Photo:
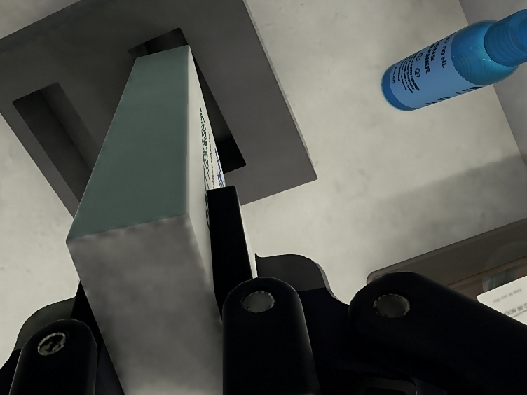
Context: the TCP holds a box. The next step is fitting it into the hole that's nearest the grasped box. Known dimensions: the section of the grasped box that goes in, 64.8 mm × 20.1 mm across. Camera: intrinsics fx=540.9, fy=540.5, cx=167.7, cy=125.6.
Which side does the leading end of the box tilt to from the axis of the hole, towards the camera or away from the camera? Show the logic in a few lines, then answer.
If it were straight, the box would be seen about 29° from end-on
It's seen about 22° from end-on
Its back end leans 29 - 22 = 7° towards the camera, so its leading end points away from the camera
=> Away
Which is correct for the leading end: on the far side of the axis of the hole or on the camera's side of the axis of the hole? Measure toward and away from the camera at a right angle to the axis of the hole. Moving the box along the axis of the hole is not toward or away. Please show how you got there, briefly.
Leading end at [184, 131], hole at [190, 110]
Gap along the axis ≈ 13.5 mm
Pushed straight in, it lands at [185, 115]
Its miss has a component of 4.7 px away from the camera
Scale that way ≈ 2.21 px/mm
Offset = 4.7 / 2.21 = 2.1 mm
=> Far side
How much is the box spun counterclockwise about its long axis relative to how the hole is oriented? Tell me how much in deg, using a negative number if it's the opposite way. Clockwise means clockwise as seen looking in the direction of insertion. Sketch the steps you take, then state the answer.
Across its leading end, its midline runs from [159, 137] to [210, 125]
Matched to the hole, that would run from [161, 141] to [209, 121]
So it's rolled about 10° clockwise
=> -10
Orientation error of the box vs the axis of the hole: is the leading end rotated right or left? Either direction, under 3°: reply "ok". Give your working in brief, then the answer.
Leading end at [184, 131]
50 mm back along its center line: [183, 194]
If it were straight, that would be at [181, 213]
The difference has a component of 1.4 px right
At about 3.37 px/mm, that's 1.4 / 3.37 = 0.4 mm
Its back end leans asin(0.4 / 50) = 0° that way
=> ok
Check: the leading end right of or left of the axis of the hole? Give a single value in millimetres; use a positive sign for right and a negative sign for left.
-1.8
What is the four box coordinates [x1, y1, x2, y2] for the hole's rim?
[127, 26, 247, 182]
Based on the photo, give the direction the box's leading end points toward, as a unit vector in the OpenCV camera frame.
[0.04, -0.36, 0.93]
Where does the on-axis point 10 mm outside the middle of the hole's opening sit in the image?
[189, 122]
